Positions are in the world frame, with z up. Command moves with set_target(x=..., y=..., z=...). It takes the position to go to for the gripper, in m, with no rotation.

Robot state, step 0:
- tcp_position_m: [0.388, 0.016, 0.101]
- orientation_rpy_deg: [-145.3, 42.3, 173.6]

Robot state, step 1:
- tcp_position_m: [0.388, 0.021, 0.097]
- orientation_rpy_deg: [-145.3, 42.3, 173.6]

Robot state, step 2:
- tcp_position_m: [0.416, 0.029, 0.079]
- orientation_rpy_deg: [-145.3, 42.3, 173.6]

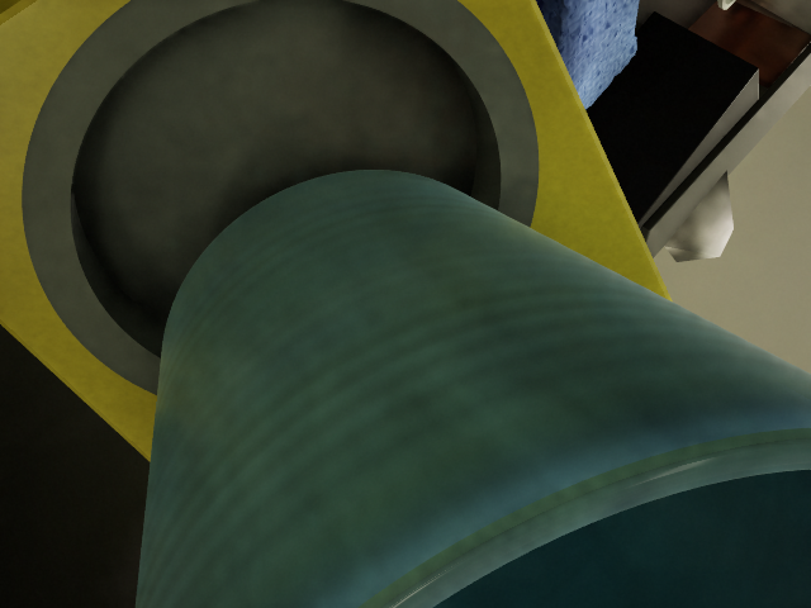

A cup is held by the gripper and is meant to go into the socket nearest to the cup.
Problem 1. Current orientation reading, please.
[-145.3, 42.3, 173.6]

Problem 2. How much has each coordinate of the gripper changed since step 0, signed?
[0.028, 0.013, -0.022]

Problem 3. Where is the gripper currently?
[0.416, 0.029, 0.079]
